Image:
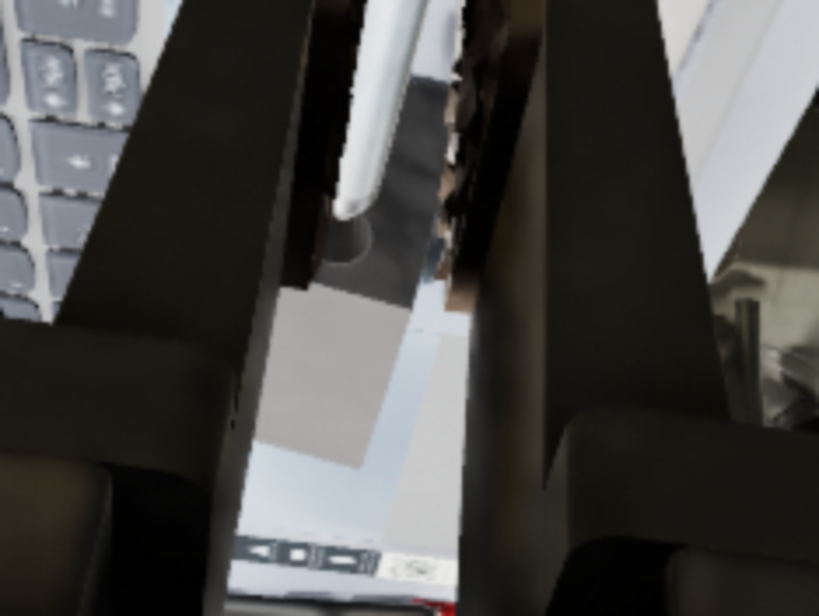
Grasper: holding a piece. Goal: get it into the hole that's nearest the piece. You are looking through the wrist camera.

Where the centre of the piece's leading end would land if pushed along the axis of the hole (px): (341, 220)
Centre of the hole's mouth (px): (338, 235)
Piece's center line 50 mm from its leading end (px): (384, 30)
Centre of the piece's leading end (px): (343, 212)
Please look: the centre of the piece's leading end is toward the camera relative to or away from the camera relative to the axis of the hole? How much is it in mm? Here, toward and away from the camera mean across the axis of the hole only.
Away, 2.6 mm
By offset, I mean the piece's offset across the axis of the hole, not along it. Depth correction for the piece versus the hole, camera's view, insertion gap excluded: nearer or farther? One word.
nearer
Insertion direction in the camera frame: [-0.16, 0.54, 0.82]
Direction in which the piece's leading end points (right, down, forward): [-0.12, 0.39, 0.91]
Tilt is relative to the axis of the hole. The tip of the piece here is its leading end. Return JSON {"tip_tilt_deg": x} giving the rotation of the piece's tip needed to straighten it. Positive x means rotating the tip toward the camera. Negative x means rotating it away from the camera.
{"tip_tilt_deg": 10.6}
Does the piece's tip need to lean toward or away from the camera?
It needs to lean toward the camera.
